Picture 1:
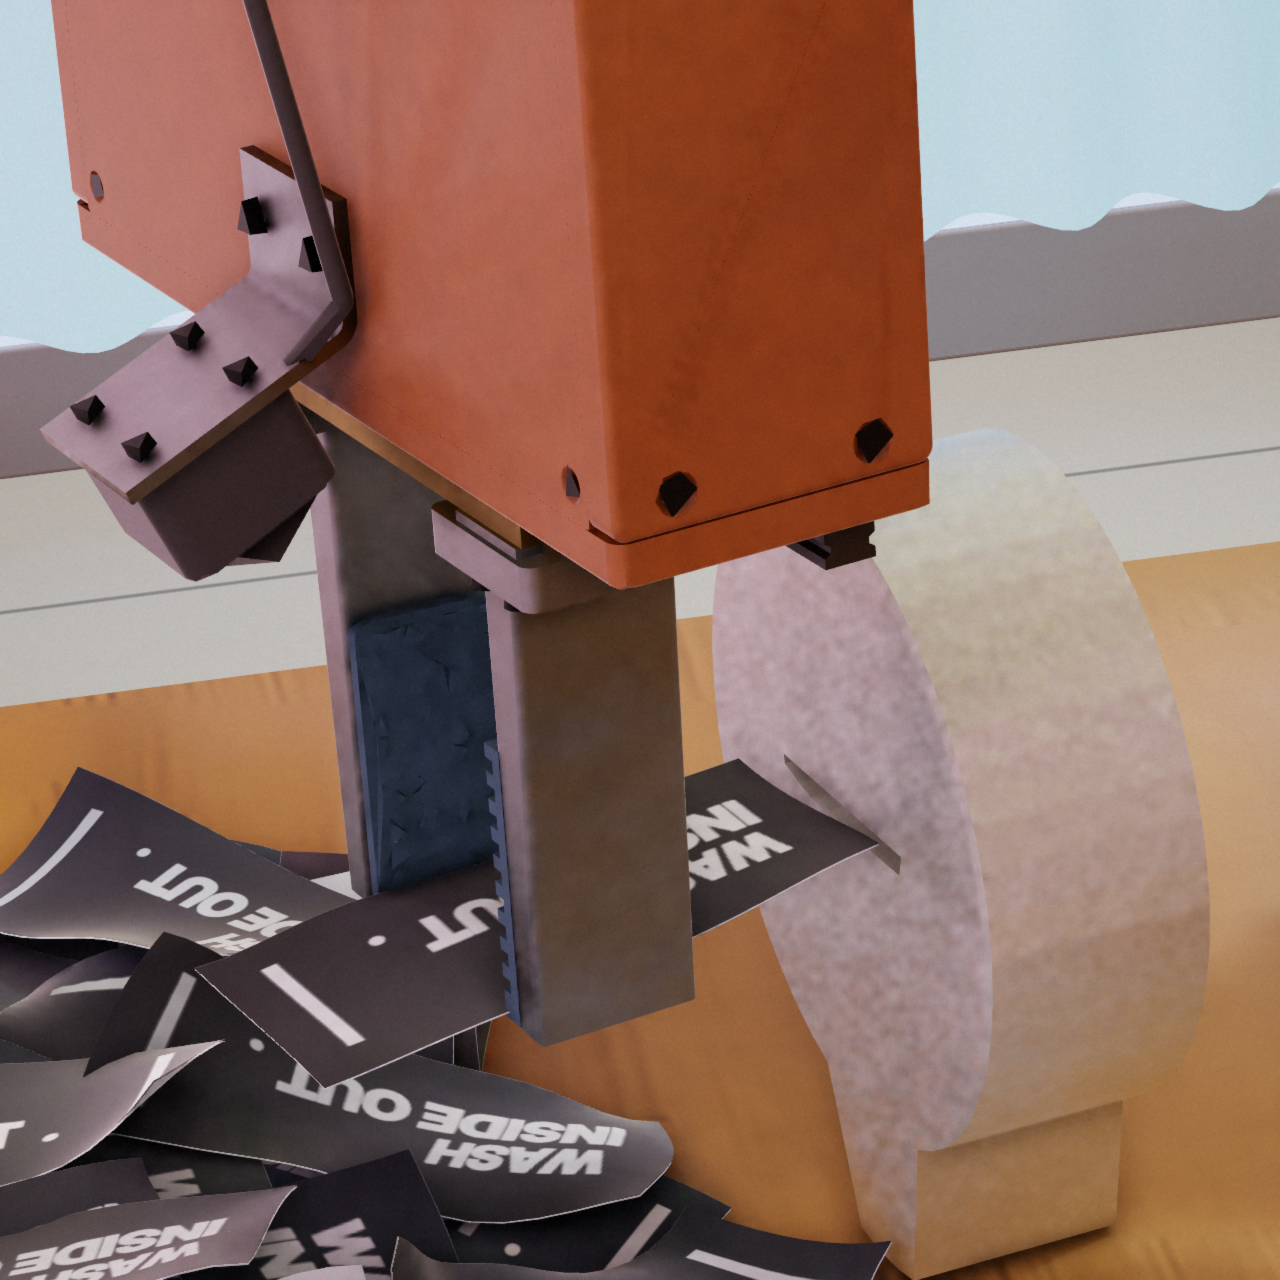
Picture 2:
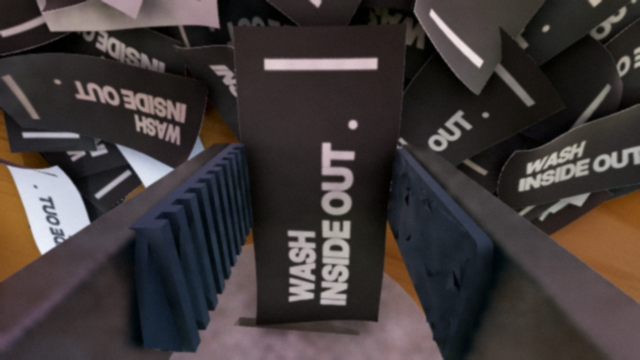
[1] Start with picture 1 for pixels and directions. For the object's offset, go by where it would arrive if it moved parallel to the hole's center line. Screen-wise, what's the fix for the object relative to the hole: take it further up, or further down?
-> Take it further down on the screen.

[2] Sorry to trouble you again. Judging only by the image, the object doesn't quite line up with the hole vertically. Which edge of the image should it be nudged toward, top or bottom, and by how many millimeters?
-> Bottom, 3 mm

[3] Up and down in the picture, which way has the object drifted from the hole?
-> Up

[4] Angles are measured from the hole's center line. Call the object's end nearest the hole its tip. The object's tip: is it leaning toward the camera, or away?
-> away

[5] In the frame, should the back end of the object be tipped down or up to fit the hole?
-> up

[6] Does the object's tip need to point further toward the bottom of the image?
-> Yes

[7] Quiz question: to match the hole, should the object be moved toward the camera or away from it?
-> Toward it

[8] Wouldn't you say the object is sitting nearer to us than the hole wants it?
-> No
